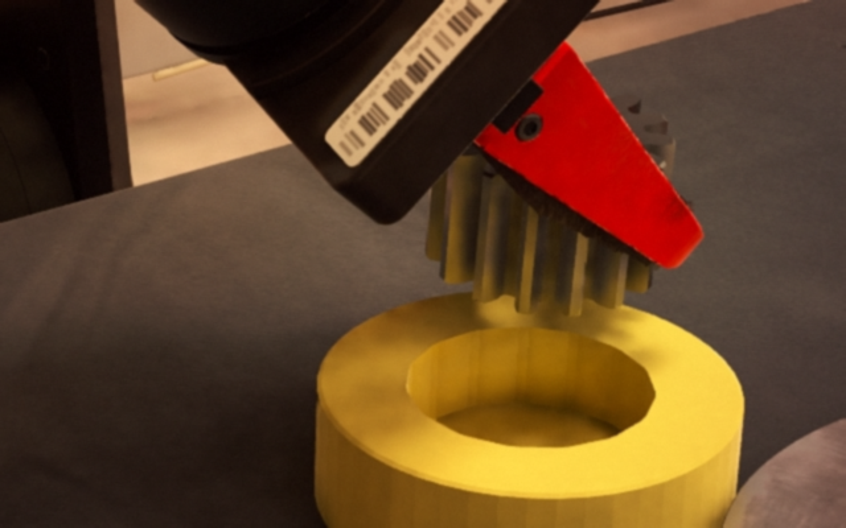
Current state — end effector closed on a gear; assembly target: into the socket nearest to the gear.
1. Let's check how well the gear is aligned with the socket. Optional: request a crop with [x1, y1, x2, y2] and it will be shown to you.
[336, 0, 846, 510]
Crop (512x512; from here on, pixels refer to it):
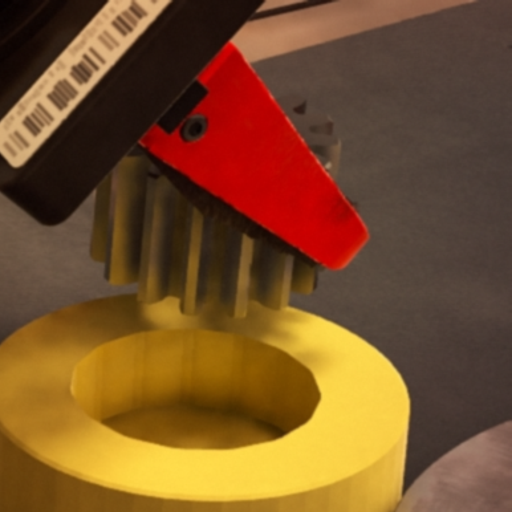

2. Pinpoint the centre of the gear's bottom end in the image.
(207, 256)

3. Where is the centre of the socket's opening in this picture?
(195, 387)

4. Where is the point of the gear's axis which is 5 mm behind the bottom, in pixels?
(209, 232)

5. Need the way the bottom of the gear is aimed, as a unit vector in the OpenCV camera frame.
[-0.07, 0.85, 0.52]

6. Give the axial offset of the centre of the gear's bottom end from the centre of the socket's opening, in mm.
11 mm

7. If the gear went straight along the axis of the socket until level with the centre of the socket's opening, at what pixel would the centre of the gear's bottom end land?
(204, 310)

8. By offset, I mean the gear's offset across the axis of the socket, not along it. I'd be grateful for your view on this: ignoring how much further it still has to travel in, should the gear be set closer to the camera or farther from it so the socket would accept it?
closer

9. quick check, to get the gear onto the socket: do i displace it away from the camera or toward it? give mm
toward the camera, 29 mm

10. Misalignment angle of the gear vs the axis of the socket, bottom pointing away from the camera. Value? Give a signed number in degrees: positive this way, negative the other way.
4

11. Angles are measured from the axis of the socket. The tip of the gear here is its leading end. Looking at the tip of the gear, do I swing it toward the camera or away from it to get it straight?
Toward

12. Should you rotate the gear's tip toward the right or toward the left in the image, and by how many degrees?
Toward the right, 2°

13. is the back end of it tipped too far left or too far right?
right
